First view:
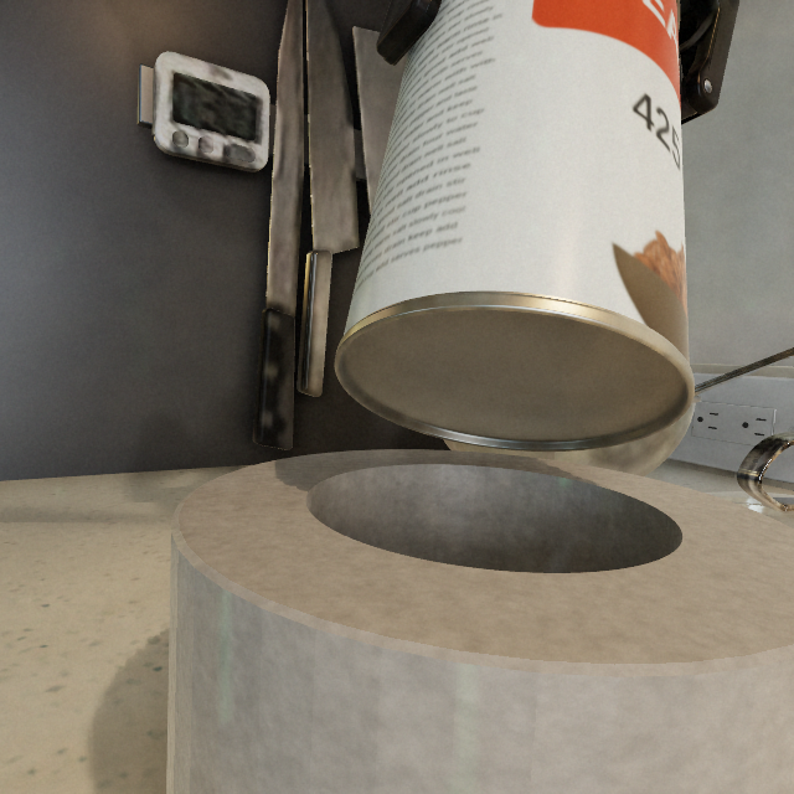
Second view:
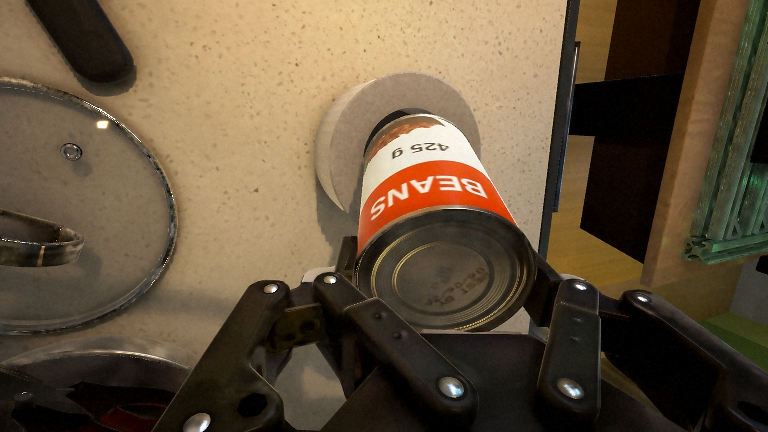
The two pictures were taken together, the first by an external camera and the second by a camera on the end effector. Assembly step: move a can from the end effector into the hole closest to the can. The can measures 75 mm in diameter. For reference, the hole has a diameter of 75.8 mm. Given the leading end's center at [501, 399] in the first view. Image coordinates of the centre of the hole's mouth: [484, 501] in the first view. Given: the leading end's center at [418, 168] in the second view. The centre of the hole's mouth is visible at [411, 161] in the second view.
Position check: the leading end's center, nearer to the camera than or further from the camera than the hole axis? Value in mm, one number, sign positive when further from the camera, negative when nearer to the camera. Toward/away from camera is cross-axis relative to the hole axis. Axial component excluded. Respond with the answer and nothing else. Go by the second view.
-4.4
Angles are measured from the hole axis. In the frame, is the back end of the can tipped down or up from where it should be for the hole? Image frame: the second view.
down
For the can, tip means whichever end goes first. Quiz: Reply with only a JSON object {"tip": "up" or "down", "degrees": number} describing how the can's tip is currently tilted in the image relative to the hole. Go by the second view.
{"tip": "up", "degrees": 23}
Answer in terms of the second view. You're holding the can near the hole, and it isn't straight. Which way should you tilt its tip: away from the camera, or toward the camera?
toward
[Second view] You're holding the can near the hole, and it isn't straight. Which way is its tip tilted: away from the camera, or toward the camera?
away
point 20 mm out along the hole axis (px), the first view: [490, 409]
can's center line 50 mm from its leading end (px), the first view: [519, 218]
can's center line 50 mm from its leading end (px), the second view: [426, 206]
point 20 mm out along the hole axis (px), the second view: [423, 163]
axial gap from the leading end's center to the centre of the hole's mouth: 21.9 mm
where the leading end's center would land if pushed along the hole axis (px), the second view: [405, 164]
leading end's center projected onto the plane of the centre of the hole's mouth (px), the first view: [494, 496]
